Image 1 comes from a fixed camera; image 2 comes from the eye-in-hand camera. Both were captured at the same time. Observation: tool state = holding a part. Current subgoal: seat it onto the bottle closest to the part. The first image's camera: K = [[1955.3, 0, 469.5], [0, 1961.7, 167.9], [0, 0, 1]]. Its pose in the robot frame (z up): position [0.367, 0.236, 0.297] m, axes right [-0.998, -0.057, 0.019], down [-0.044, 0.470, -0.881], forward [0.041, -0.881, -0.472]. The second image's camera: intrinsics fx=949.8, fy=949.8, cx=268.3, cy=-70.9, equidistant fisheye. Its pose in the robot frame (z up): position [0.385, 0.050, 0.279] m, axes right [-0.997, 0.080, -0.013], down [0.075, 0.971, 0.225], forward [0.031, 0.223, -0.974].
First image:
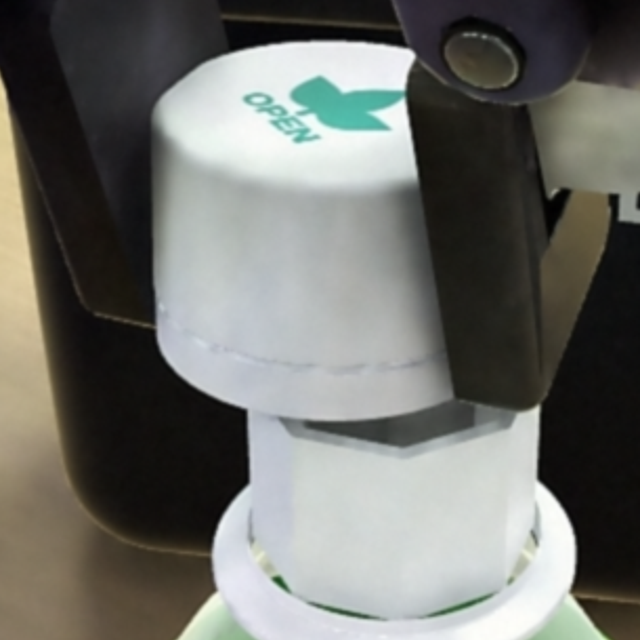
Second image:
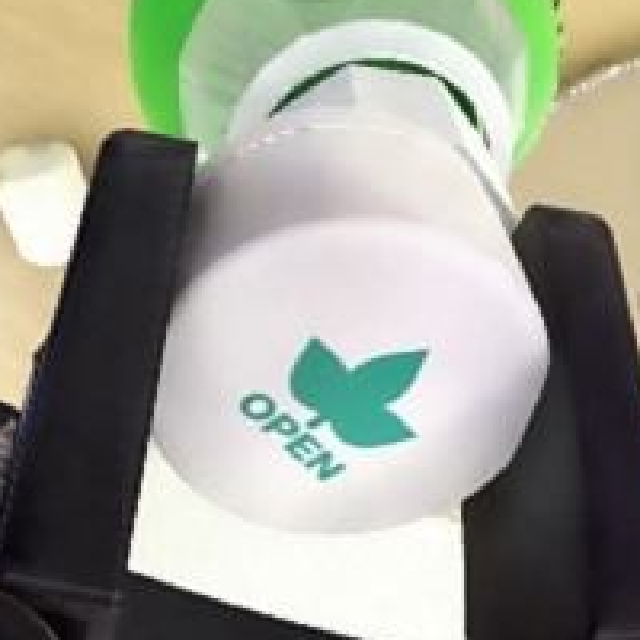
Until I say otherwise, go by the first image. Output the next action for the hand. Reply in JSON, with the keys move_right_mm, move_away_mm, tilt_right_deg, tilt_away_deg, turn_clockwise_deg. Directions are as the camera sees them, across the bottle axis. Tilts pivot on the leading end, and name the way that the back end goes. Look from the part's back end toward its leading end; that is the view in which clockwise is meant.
{"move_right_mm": 5.2, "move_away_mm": -1.9, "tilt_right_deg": -2, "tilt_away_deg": -3, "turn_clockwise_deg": 0}
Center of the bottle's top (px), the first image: (395, 370)
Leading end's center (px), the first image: (333, 329)
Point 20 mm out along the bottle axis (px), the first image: (396, 161)
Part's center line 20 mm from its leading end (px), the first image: (337, 111)
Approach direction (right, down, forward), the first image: [-0.02, 0.88, 0.47]
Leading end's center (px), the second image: (331, 259)
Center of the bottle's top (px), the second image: (388, 250)
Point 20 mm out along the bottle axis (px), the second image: (413, 388)
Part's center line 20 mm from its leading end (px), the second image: (348, 394)
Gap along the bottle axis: 3 mm
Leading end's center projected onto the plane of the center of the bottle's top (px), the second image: (329, 242)
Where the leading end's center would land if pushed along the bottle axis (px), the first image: (334, 358)
